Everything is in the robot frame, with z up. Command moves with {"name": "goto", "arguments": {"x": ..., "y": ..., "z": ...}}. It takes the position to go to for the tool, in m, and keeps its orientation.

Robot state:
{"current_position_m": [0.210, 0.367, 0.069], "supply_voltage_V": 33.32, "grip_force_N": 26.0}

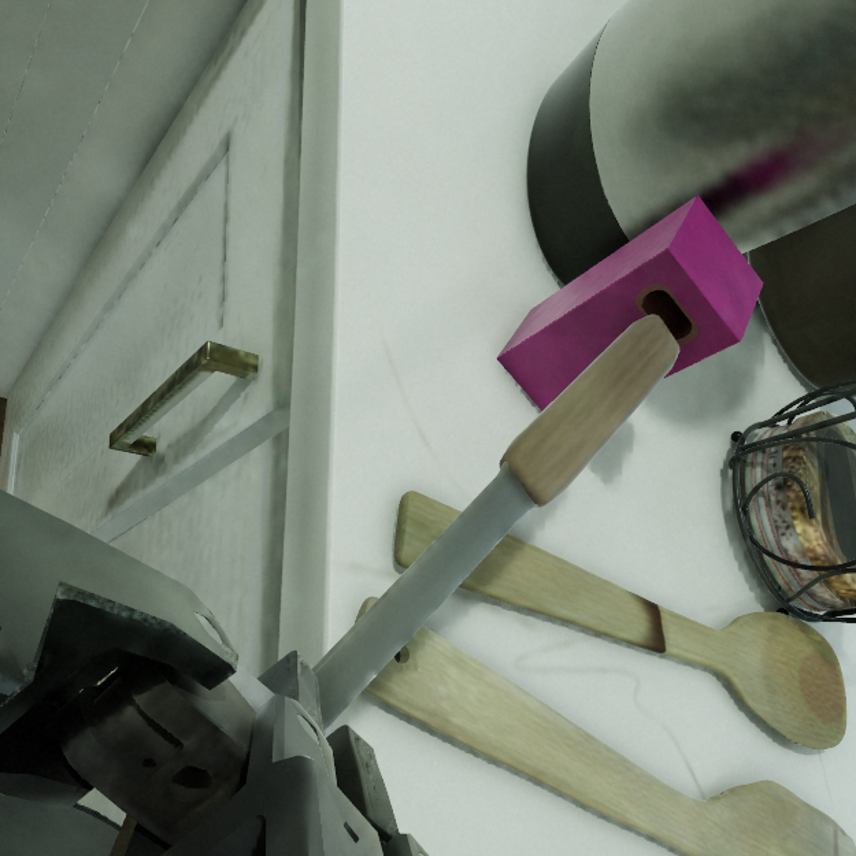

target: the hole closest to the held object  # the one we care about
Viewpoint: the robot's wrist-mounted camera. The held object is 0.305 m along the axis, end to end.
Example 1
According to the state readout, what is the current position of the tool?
[0.210, 0.367, 0.069]

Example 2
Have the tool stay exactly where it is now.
{"name": "goto", "arguments": {"x": 0.210, "y": 0.367, "z": 0.069}}
